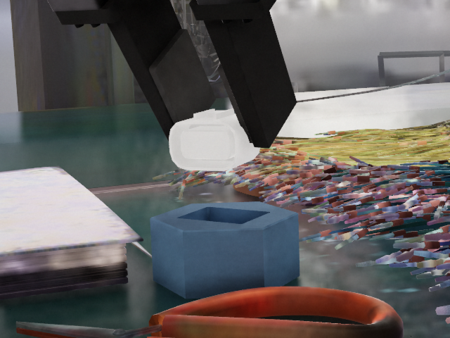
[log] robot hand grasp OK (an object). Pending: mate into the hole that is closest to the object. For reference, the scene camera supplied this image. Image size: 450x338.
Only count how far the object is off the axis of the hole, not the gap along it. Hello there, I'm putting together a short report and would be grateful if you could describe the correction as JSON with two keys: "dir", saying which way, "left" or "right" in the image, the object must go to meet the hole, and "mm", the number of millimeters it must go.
{"dir": "right", "mm": 2.1}
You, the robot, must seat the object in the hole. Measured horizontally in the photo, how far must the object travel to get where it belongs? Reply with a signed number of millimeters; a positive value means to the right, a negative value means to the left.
+2.1 mm
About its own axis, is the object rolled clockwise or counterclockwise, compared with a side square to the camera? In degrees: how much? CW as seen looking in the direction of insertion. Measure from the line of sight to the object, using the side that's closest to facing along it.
Clockwise, 25°
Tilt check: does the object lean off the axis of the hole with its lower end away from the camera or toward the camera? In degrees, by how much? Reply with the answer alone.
Away, 1°
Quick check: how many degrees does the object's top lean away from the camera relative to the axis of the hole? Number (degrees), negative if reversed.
-1
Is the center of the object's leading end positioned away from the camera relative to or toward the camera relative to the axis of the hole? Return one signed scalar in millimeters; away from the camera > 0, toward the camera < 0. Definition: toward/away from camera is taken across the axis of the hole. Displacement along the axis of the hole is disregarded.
-1.2
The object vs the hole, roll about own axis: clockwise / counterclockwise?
Counterclockwise
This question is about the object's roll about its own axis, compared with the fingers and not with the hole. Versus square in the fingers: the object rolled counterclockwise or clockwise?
Counterclockwise
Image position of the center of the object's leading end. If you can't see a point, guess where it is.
(216, 165)
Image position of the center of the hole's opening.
(223, 214)
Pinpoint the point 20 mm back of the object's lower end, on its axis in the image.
(214, 115)
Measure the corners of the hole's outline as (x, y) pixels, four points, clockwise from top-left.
(176, 217), (207, 206), (271, 212), (241, 224)
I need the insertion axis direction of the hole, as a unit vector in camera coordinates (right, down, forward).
[0.04, 0.99, 0.16]
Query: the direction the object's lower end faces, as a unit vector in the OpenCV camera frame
[0.05, 0.98, 0.17]
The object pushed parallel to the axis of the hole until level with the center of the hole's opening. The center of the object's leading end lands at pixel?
(218, 215)
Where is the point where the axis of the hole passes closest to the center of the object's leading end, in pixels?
(221, 165)
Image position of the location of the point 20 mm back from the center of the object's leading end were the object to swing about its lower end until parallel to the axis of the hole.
(214, 115)
